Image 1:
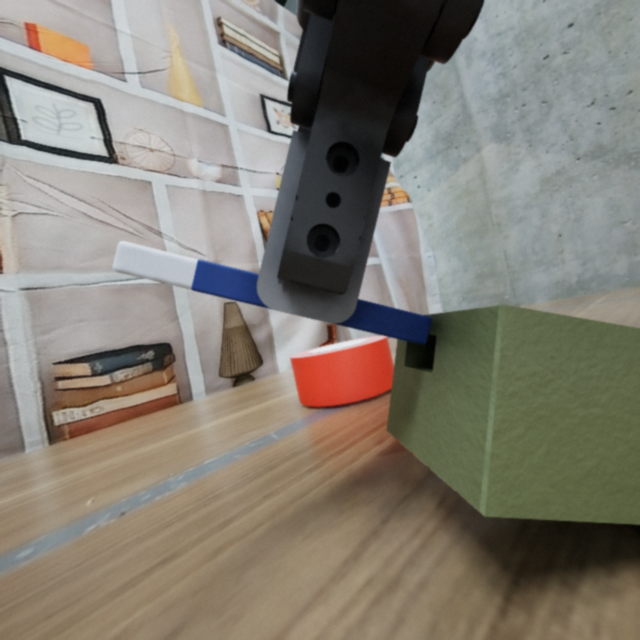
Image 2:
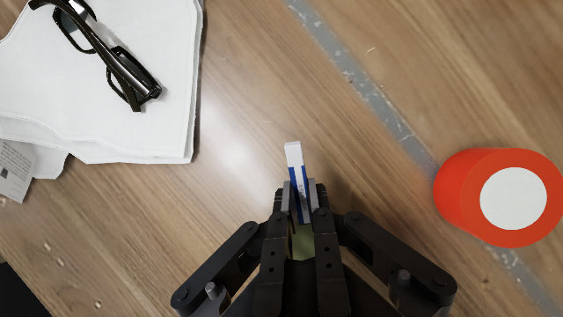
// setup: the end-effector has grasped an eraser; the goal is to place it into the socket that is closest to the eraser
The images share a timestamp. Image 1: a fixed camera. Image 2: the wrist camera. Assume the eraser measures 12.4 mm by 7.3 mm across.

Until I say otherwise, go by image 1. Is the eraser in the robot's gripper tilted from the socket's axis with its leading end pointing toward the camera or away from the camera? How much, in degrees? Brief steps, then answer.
If it were straight, the eraser would be seen about 63° from end-on
It's seen about 63° from end-on
Its tail end leans 63 - 63 = 0°
Answer: 0°

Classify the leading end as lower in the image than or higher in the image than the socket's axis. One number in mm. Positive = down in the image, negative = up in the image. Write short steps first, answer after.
Leading end at [418, 330], socket at [419, 349]
Gap along the axis ≈ 0.8 mm
Pushed straight in, it lands at [421, 330]
Its miss has a component of 19.6 px up in the image
Scale that way ≈ 3.67 px/mm
Offset = 19.6 / 3.67 = 5.3 mm
Answer: -5.3

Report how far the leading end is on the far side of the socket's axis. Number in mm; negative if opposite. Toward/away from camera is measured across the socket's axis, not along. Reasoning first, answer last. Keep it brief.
Image 1: leading end at [418, 330], socket at [419, 349]
Image 2: leading end at [306, 220], socket at [305, 217]
Let g be the gap along the axis, d the offset away from image 1's camera, and s the offset downward in image 1
s ≈ -5.3 mm
In image 1 it looks 0.8 mm out along the axis: 0.88 g + 0.47 d + 0.02 s = 0.8
In image 2 it looks -0.1 mm across the axis (right is positive): 1.0 d + 0.07 s = -0.1
Solving: g = 0.9 mm, d = 0.3 mm
Answer: 0.3

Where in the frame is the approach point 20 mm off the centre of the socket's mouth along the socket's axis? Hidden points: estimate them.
[348, 339]

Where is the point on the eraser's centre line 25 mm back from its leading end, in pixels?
[330, 308]

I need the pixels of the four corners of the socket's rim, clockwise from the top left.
[408, 331], [437, 330], [432, 372], [404, 365]

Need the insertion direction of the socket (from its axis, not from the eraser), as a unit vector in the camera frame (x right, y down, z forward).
[0.98, 0.15, 0.14]

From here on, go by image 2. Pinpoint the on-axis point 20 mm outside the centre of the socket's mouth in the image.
[302, 198]

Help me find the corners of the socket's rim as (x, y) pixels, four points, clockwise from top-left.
[296, 214], [313, 212], [315, 219], [297, 222]

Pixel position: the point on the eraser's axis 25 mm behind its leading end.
[302, 198]

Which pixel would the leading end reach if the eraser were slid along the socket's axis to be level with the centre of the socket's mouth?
[306, 221]
